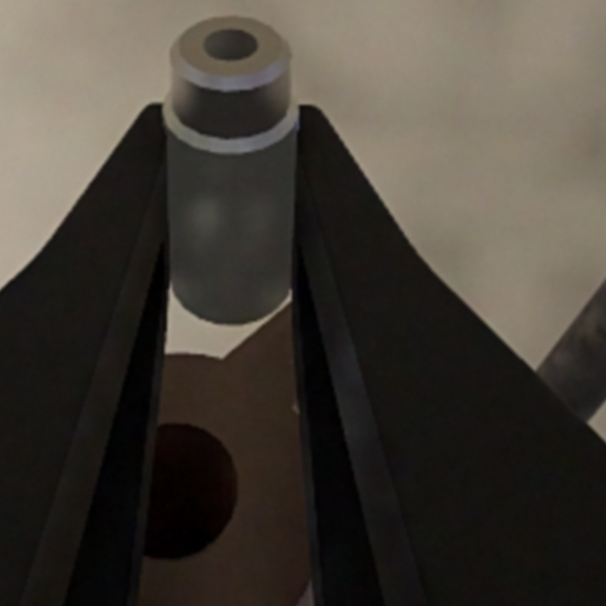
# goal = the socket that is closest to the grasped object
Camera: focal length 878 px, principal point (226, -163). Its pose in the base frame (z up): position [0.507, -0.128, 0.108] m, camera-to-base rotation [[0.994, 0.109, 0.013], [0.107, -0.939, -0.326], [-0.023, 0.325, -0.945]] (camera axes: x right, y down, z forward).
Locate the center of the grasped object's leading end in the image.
(231, 283)
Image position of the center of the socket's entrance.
(171, 486)
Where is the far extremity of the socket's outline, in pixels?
(172, 422)
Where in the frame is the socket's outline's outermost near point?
(171, 560)
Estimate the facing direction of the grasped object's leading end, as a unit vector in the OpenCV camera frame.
[0.00, 0.93, 0.36]
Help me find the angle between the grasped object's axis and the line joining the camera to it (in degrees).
42
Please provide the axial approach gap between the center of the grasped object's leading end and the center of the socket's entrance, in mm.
29
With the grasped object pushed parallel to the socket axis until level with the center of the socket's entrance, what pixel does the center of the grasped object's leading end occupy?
(233, 455)
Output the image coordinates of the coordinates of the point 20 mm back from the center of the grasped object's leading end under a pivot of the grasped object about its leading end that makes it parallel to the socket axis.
(229, 145)
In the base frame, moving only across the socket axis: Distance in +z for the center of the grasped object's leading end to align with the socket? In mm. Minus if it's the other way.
4
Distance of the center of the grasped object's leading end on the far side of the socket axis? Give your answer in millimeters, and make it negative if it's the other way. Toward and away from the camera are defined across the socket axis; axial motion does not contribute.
4
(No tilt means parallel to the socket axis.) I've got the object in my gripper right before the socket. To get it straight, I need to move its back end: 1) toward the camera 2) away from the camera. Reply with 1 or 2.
2
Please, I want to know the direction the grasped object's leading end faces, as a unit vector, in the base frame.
[0.11, -0.99, -0.04]
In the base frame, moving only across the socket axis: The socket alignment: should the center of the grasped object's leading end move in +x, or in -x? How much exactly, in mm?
8 mm -x
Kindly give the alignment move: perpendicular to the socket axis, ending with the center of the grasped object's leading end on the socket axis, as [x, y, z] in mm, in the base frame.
[-7.7, -0.9, 4.1]
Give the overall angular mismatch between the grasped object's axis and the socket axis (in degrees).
2
